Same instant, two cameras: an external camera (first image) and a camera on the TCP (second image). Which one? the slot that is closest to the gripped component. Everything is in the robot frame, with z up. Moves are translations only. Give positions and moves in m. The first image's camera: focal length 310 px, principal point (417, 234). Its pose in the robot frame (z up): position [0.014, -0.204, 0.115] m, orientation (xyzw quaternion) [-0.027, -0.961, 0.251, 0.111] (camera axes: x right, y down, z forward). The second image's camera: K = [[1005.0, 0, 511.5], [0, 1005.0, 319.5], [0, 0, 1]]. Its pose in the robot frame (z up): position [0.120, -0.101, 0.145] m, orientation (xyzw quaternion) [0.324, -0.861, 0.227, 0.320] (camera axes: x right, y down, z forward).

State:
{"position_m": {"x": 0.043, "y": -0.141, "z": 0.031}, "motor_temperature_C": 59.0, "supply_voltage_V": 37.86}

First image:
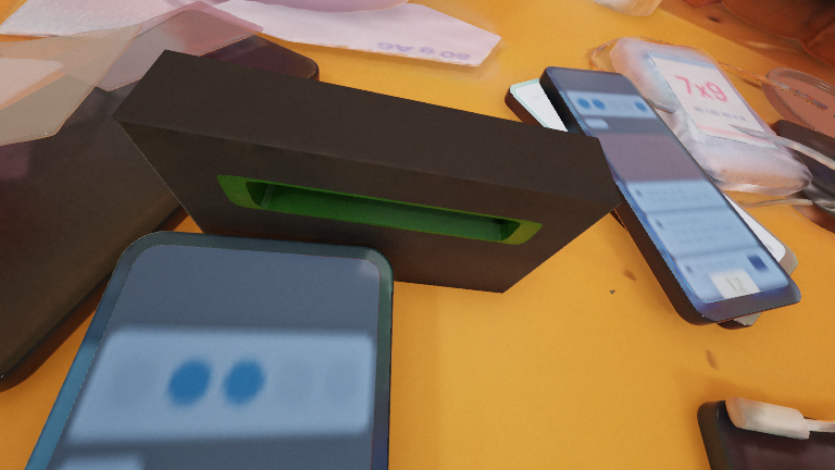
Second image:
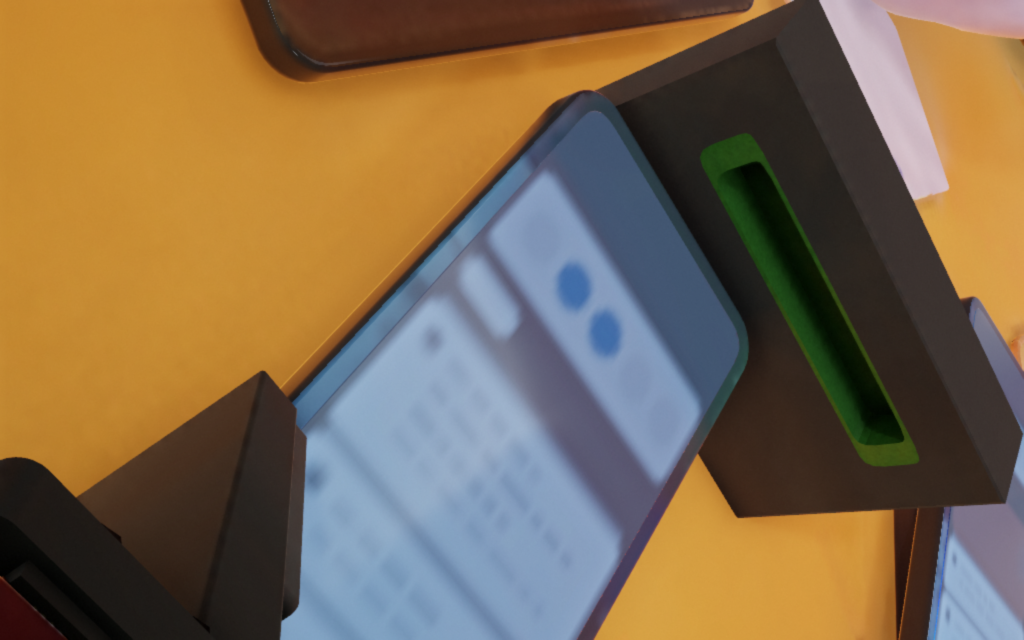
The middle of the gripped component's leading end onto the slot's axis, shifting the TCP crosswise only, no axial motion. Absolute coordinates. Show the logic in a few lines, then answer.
Now at {"x": 0.043, "y": -0.141, "z": 0.031}
Move by {"x": -0.030, "y": 0.005, "z": 0.017}
x: 0.043 - 0.030 = 0.013
y: -0.141 + 0.005 = -0.136
z: 0.031 + 0.017 = 0.048
So: {"x": 0.013, "y": -0.136, "z": 0.048}

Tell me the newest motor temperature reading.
59.0 C
